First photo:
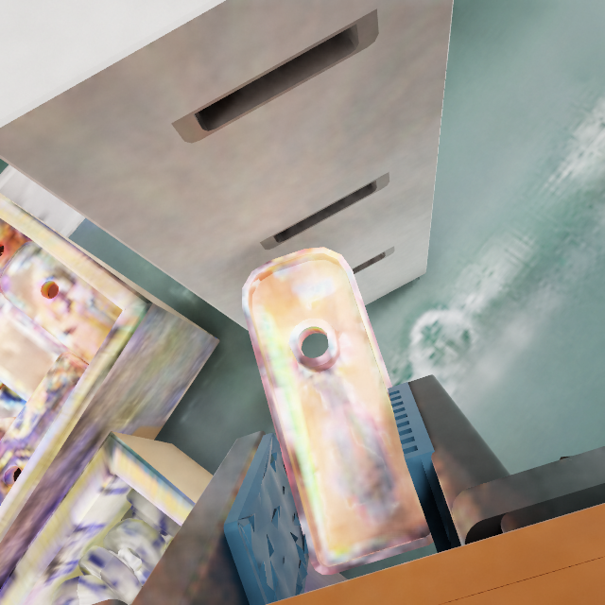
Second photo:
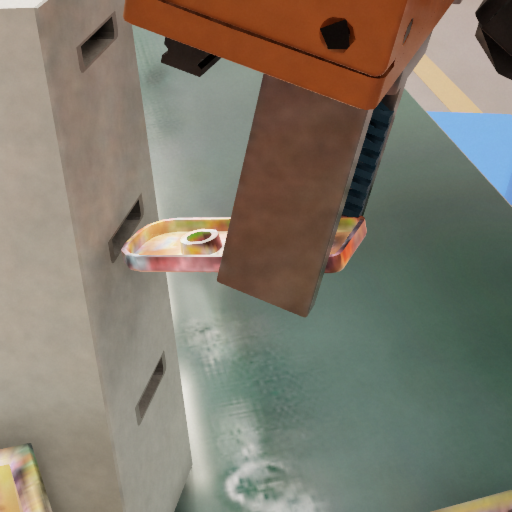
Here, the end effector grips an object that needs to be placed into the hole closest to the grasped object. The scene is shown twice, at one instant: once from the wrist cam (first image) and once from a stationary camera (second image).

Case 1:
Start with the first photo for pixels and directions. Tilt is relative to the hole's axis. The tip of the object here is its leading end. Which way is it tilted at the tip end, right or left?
right
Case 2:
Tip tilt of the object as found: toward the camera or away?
As found, the tip is tilted 6° away from the camera.
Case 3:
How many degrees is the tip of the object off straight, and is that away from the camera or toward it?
6°, away from the camera
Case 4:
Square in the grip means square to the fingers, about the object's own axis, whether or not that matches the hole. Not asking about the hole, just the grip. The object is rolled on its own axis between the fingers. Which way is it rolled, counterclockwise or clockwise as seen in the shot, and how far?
Clockwise, 3°
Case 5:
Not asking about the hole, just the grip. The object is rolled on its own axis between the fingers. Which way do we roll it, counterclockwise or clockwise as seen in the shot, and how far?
Counterclockwise, 3°
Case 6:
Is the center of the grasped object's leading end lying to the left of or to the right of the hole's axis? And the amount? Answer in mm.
left, 11.8 mm
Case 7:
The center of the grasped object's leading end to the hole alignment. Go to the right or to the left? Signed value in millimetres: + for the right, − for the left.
+11.8
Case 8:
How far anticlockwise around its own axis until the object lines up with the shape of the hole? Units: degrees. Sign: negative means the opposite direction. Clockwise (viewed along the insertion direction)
+2
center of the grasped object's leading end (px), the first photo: (288, 259)
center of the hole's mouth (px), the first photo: (326, 212)
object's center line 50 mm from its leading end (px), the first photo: (360, 492)
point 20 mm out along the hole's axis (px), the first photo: (369, 291)
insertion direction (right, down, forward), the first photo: [-0.45, -0.86, 0.26]
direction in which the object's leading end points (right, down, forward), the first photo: [-0.27, -0.89, 0.35]
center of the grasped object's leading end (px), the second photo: (133, 245)
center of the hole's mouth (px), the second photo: (127, 228)
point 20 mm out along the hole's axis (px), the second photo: (197, 229)
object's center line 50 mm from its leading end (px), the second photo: (309, 244)
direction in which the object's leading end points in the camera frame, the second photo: [-0.91, 0.00, 0.41]
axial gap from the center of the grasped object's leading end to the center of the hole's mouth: 5.6 mm
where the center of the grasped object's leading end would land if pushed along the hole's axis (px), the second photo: (113, 244)
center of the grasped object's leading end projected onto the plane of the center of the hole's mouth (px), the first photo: (277, 237)
